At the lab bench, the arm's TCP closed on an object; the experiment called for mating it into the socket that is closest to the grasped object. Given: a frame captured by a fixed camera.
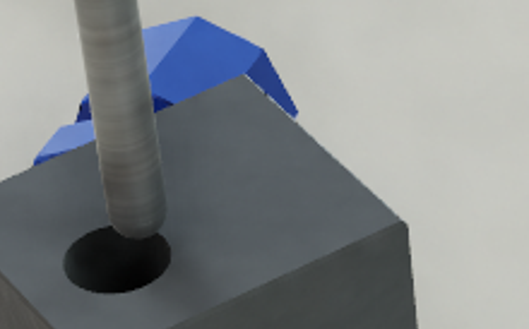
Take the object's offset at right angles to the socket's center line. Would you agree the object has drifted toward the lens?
No
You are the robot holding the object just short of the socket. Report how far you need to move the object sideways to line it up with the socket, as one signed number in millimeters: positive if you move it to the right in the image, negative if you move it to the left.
-2.7 mm
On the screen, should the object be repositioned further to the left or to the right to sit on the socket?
It should be repositioned further to the left.
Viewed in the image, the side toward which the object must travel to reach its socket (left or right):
Left
